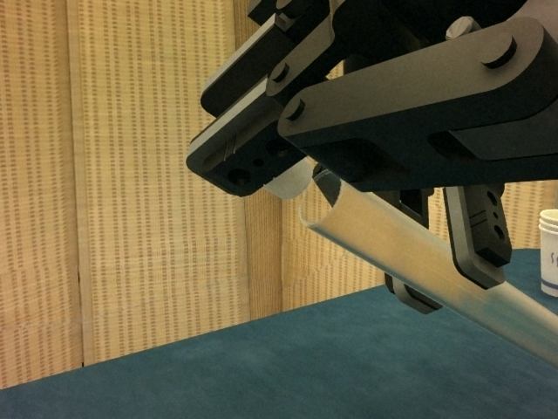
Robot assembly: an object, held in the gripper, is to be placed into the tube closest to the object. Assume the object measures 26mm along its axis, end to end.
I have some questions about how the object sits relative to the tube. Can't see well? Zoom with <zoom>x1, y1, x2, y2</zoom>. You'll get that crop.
<zoom>240, 130, 370, 260</zoom>
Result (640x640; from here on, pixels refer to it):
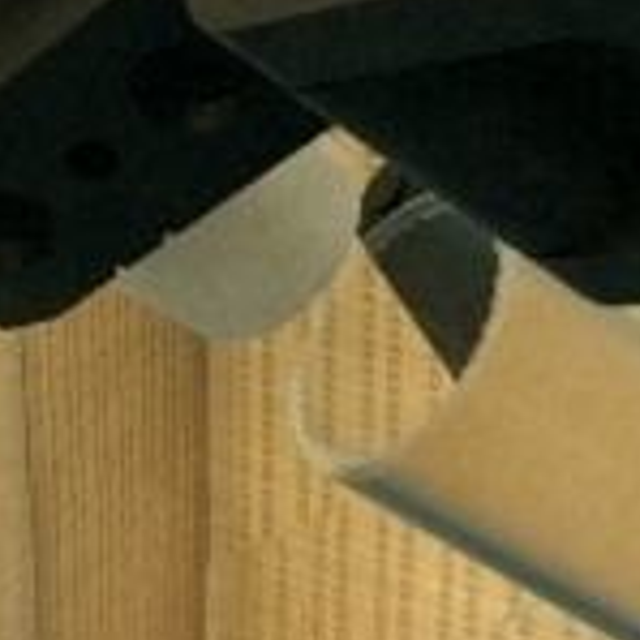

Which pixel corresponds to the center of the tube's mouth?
(391, 329)

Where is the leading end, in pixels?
(280, 252)

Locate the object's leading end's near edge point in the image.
(334, 286)

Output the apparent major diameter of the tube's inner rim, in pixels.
286 px

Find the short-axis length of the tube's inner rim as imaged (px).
149 px

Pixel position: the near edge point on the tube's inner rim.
(458, 370)

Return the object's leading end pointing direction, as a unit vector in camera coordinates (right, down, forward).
[0.68, 0.50, 0.54]

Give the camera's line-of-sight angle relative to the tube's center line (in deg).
59°

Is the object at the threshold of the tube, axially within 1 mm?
no

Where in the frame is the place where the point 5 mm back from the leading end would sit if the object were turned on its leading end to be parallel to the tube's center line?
(224, 217)

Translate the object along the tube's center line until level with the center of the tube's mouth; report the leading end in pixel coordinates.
(337, 287)

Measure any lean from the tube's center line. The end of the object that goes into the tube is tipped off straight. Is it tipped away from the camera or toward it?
away

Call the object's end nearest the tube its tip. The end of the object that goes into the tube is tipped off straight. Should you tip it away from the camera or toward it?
toward

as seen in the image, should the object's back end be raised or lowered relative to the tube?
it should be lowered.

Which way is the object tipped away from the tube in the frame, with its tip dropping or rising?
dropping

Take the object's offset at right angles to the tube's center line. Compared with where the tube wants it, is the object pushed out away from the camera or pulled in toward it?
Pushed out

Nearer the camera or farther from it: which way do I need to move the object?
Nearer the camera.
